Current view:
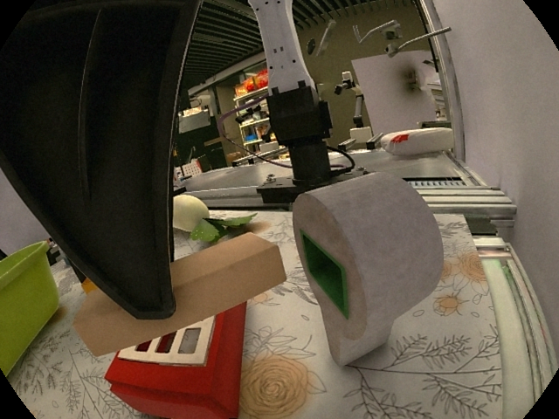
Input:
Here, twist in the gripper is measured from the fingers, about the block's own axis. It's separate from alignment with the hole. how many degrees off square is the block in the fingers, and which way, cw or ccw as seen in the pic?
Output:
4° cw
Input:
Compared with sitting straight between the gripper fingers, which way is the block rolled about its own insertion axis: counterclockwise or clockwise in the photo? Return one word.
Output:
clockwise
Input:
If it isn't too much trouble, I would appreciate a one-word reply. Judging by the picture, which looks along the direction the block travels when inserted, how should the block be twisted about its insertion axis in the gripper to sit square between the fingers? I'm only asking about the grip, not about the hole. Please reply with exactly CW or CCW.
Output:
CCW
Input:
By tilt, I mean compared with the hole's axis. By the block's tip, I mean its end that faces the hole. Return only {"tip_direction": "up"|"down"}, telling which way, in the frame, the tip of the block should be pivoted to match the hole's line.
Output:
{"tip_direction": "down"}
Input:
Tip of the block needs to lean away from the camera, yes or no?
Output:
No
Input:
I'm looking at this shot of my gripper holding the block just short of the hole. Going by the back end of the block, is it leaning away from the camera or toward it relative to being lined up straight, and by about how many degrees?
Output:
Toward the camera, 14°
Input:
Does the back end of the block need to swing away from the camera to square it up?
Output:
Yes
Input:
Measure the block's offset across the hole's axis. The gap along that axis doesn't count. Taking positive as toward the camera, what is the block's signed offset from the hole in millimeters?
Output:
-9 mm
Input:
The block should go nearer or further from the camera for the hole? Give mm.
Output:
Nearer, 9 mm.
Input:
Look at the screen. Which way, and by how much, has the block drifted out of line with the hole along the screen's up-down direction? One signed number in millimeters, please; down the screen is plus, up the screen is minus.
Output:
-13 mm
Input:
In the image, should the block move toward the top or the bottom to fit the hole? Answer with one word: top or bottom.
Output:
bottom
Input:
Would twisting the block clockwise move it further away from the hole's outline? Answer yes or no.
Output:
No
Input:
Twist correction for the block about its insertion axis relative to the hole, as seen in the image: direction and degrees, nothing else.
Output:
clockwise 5°
